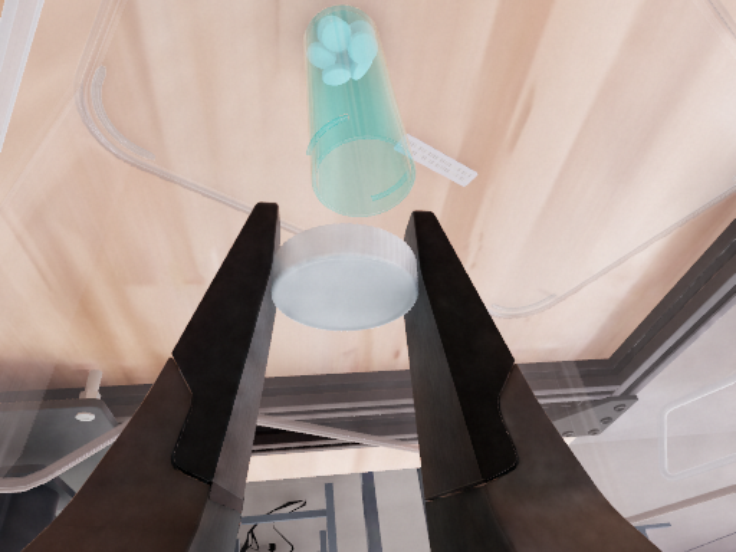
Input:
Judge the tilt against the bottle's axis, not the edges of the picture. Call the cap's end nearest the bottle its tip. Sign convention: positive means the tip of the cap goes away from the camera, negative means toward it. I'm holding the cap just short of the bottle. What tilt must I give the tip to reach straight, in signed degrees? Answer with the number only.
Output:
4.6
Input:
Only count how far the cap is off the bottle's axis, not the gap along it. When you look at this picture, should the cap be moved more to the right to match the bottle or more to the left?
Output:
right
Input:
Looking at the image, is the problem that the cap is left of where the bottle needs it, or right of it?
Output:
It's left of it.
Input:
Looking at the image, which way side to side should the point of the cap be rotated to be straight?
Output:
Left
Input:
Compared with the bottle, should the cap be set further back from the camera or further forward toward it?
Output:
Further back
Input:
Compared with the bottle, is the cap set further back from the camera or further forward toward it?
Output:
Further forward
